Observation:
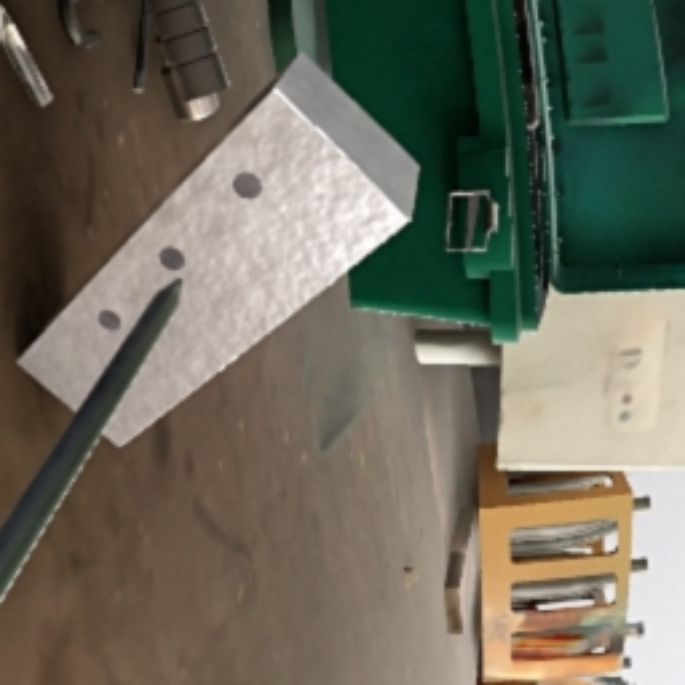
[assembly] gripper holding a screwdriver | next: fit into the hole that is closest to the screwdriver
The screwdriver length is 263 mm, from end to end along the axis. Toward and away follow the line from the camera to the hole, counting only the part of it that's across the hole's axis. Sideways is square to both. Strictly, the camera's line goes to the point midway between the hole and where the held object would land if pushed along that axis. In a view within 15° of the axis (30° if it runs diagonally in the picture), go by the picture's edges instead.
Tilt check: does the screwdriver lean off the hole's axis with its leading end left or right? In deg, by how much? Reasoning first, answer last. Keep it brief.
Leading end at [179, 281]
50 mm back along its center line: [84, 429]
If it were straight, that would be at [87, 431]
The difference has a component of 2.8 px left
At about 5.74 px/mm, that's 2.8 / 5.74 = 0.5 mm
Its tail end leans asin(0.5 / 50) = 1° that way, so its leading end points right
Answer: Right, 1°
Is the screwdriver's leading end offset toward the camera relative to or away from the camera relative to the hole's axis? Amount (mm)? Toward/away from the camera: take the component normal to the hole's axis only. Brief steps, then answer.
Leading end at [179, 281], hole at [172, 258]
Gap along the axis ≈ 10.9 mm
Pushed straight in, it lands at [194, 257]
Its miss has a component of 13.6 px toward the camera
Scale that way ≈ 3.44 px/mm
Offset = 13.6 / 3.44 = 4.0 mm
Answer: Toward, 4.0 mm
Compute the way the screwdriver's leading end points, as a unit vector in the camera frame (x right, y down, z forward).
[0.31, -0.54, 0.79]
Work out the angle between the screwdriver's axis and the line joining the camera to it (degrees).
38°
